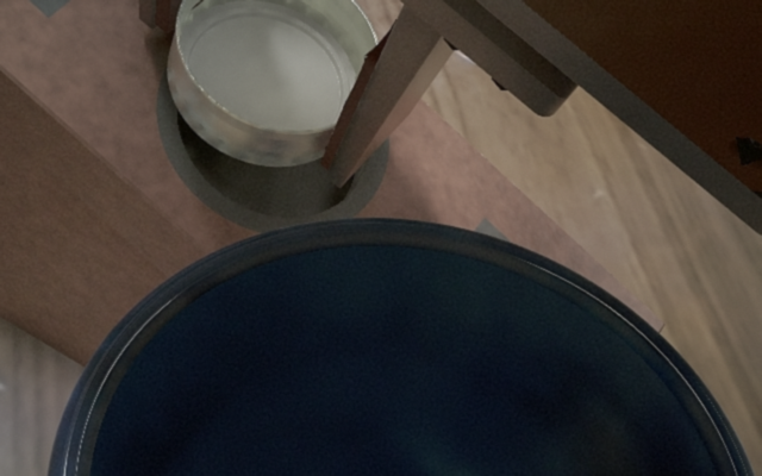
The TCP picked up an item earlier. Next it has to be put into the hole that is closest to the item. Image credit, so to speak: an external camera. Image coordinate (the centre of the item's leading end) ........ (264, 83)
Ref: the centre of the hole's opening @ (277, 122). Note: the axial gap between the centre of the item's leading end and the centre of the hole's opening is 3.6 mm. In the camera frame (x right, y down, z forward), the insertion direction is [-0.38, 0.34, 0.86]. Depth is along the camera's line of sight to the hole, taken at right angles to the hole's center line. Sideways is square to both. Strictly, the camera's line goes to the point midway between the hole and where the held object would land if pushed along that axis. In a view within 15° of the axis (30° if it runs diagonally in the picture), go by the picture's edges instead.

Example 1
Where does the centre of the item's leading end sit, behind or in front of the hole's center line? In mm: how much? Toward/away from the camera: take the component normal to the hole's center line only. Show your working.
Leading end at (264, 83), hole at (277, 122)
Gap along the axis ≈ 3.6 mm
Pushed straight in, it lands at (259, 91)
Its miss has a component of 15.4 px away from the viewer
Scale that way ≈ 4.32 px/mm
Offset = 15.4 / 4.32 = 3.6 mm
Answer: 3.6 mm behind
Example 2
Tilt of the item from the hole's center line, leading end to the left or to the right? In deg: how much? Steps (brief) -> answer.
Leading end at (264, 83)
10 mm back along its center line: (276, 53)
If it were straight, that would be at (280, 58)
The difference has a component of 6.0 px to the left
At about 5.43 px/mm, that's 6.0 / 5.43 = 1.1 mm
Its rear end leans asin(1.1 / 10) = 6° that way, so its leading end points to the right
Answer: 6 degrees right
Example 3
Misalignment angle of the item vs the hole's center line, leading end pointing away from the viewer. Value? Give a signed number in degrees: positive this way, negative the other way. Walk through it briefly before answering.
Leading end at (264, 83)
10 mm back along its center line: (276, 53)
If it were straight, that would be at (280, 58)
The difference has a component of 2.0 px away from the viewer
At about 4.43 px/mm, that's 2.0 / 4.43 = 0.5 mm
Its rear end leans asin(0.5 / 10) = 3° that way, so its leading end points toward the viewer
Answer: -3
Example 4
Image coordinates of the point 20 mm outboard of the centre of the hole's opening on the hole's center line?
(311, 75)
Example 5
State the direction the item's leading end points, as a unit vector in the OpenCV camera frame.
[-0.31, 0.44, 0.84]
